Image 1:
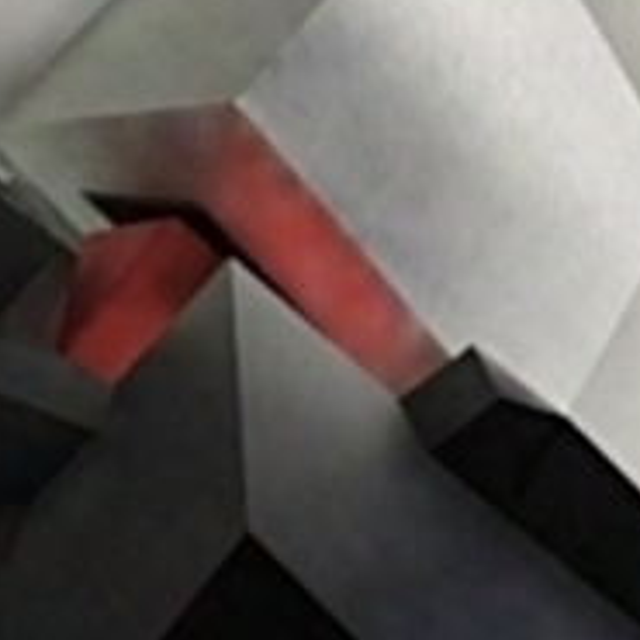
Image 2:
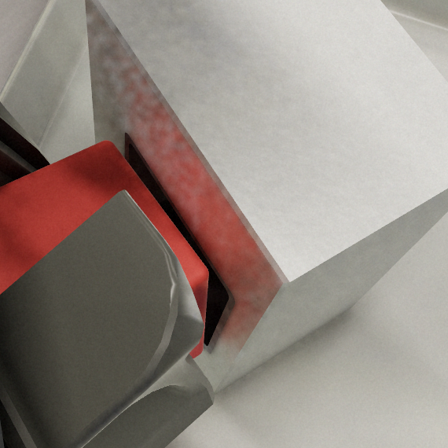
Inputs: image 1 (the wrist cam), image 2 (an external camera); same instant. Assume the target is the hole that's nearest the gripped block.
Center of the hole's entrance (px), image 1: (218, 287)
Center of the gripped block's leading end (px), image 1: (219, 302)
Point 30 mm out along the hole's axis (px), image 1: (88, 444)
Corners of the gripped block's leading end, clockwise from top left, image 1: (92, 226), (176, 212), (371, 390), (250, 366)
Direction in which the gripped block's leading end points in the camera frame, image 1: [0.60, -0.72, 0.34]
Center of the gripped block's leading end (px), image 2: (160, 250)
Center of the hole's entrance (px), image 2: (171, 253)
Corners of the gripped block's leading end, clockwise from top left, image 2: (109, 133), (213, 271), (206, 352), (123, 235)
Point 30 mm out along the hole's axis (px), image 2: (38, 323)
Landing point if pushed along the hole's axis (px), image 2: (171, 244)
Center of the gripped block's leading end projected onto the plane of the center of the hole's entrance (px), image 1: (230, 289)
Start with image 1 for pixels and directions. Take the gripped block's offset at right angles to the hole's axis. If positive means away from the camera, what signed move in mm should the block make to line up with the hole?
+3.7 mm
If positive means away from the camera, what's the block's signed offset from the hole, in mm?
-3.7 mm
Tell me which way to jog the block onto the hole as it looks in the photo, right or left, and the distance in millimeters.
Left, 1.6 millimeters
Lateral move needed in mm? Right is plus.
-1.6 mm
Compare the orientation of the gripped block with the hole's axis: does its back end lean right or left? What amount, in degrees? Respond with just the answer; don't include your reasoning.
Right, 1.3 deg
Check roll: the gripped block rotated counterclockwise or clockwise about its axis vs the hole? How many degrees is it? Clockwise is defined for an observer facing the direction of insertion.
Counterclockwise, 9.0 deg
